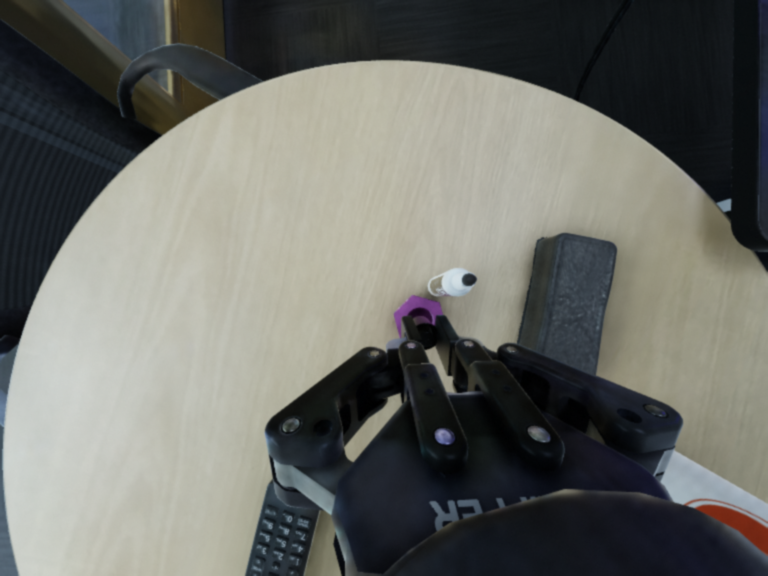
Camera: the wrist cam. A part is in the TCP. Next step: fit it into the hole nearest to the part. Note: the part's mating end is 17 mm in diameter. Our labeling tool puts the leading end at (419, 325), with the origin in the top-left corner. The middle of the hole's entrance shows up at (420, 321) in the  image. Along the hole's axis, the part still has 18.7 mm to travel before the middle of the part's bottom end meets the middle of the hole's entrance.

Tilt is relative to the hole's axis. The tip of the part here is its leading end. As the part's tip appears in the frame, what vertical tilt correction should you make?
Tip tilted down

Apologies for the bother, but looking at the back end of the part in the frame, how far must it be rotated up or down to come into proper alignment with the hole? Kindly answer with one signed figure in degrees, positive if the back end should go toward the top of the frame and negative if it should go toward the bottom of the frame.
+11°

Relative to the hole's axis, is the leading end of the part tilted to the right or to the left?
left

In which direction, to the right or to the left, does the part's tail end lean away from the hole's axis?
right

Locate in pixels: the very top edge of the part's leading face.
(420, 315)

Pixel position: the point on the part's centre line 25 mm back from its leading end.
(425, 338)

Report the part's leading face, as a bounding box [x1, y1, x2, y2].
[409, 315, 430, 335]

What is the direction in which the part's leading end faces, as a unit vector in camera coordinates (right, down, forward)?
[-0.01, -0.17, 0.99]

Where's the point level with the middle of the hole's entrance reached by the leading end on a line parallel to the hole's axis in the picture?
(418, 322)

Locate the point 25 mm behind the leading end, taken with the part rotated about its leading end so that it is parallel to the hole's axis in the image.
(422, 330)
